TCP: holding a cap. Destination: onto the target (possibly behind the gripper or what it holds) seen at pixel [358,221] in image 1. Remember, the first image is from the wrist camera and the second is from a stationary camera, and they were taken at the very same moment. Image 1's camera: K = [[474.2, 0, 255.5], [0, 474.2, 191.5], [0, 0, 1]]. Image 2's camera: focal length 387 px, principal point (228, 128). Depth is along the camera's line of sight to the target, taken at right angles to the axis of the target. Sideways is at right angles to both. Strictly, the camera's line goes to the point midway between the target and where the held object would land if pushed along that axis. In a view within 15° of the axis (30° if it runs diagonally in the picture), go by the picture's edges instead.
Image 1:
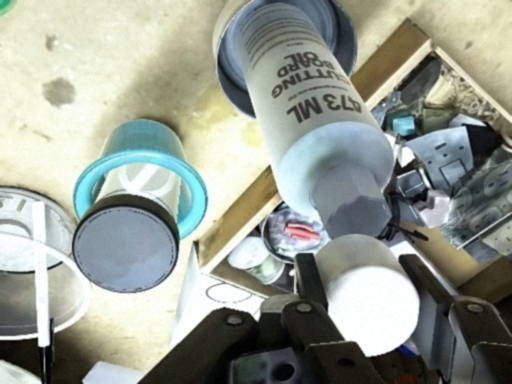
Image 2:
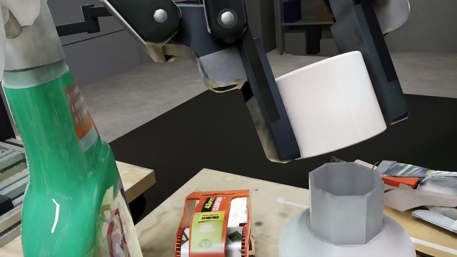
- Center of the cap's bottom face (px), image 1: (353, 275)
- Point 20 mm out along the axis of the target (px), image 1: (376, 261)
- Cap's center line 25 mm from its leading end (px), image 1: (368, 312)
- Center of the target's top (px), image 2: (344, 178)
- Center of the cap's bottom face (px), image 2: (335, 143)
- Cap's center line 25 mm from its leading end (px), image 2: (310, 70)
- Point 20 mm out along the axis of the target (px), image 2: (345, 128)
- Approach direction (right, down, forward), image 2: [0.11, 0.92, 0.39]
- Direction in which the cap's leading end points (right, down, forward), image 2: [0.33, 0.95, 0.00]
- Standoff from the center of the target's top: 1.9 cm
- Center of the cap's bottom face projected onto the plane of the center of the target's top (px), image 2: (335, 193)
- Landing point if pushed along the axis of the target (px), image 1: (337, 237)
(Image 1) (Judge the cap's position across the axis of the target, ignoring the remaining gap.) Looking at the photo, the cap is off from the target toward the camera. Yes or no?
No
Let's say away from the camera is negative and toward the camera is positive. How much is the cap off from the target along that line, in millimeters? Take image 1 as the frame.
-4 mm
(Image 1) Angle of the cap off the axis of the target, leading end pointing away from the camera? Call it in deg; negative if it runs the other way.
+25.6
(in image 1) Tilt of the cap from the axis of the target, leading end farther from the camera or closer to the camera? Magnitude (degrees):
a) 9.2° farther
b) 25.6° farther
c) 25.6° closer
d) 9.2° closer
b
